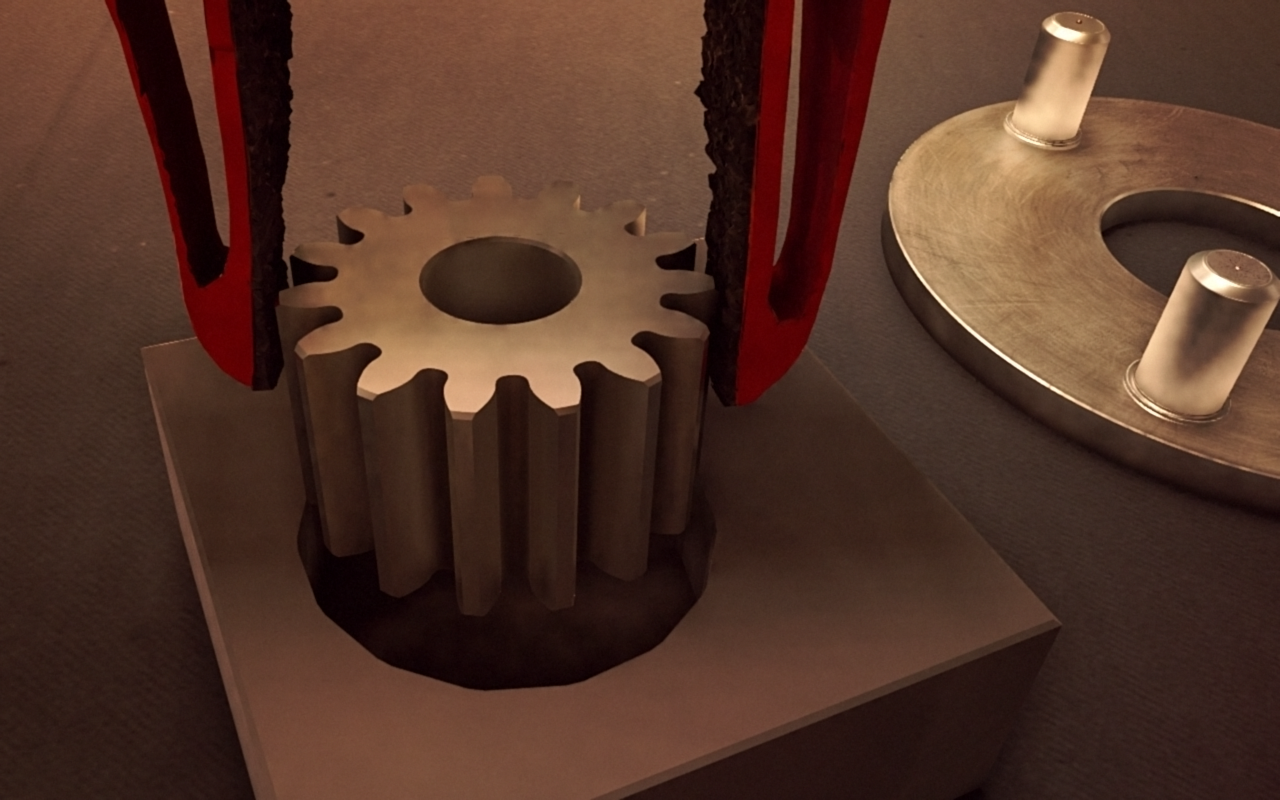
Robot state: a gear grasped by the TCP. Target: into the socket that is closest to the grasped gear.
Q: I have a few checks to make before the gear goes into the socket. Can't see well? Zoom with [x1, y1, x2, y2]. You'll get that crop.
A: [110, 90, 810, 790]
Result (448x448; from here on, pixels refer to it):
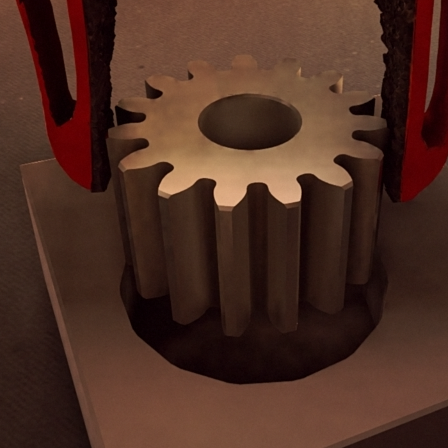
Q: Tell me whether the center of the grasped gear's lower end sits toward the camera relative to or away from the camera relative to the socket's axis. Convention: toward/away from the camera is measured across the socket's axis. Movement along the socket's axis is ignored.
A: away
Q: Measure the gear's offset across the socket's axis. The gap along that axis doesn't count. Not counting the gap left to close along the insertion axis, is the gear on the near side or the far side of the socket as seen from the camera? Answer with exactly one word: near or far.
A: far
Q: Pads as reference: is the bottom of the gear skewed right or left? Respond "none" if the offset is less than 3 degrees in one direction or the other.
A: none
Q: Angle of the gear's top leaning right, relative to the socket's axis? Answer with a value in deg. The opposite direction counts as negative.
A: -2.1
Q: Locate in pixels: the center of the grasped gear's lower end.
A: [253, 244]
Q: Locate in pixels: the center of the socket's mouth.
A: [256, 274]
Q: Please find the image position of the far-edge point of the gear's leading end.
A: [255, 170]
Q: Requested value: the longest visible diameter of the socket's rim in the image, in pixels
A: 269 px
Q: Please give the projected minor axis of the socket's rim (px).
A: 193 px
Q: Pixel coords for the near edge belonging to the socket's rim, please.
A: [253, 385]
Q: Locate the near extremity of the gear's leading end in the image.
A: [249, 338]
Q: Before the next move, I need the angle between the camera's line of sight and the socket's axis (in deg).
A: 43.8 degrees
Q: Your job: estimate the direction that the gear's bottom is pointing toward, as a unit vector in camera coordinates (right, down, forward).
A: [-0.05, 0.78, 0.62]
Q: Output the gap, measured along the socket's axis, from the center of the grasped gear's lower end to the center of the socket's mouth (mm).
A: 5.2 mm
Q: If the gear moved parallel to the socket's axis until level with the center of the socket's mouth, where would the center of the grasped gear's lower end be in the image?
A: [252, 265]
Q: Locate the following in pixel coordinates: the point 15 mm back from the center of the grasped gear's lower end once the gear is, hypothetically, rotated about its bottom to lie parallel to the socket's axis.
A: [254, 176]
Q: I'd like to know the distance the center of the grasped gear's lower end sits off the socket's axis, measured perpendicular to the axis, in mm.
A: 2.3 mm
